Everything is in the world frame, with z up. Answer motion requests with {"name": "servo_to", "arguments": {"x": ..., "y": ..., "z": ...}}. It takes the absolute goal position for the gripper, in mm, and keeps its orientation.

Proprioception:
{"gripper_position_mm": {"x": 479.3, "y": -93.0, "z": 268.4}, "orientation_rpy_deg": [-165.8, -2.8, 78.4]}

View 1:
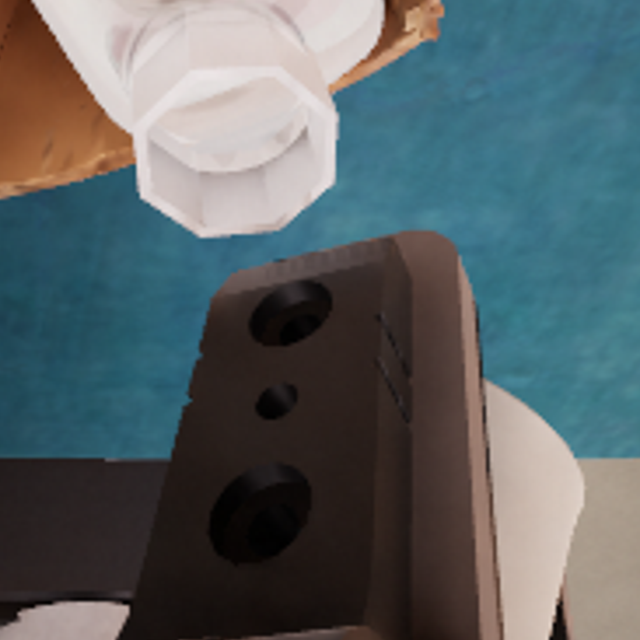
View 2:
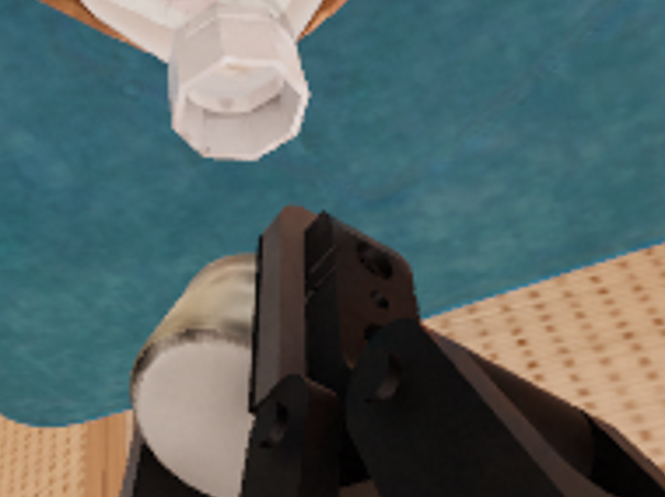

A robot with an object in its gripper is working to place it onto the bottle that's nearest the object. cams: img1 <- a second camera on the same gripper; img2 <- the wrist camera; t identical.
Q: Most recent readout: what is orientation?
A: [-165.8, -2.8, 78.4]

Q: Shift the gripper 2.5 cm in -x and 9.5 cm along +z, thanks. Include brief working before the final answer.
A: Now at {"x": 479.3, "y": -93.0, "z": 268.4}
Move by {"x": -25.0, "y": 0.0, "z": 95.0}
x: 479.3 - 25.0 = 454.3
y: -93.0 + 0.0 = -93.0
z: 268.4 + 95.0 = 363.4
=> {"name": "servo_to", "arguments": {"x": 454.3, "y": -93.0, "z": 363.4}}

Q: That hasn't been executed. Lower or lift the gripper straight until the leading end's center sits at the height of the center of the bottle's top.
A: {"name": "servo_to", "arguments": {"x": 479.3, "y": -93.0, "z": 229.2}}
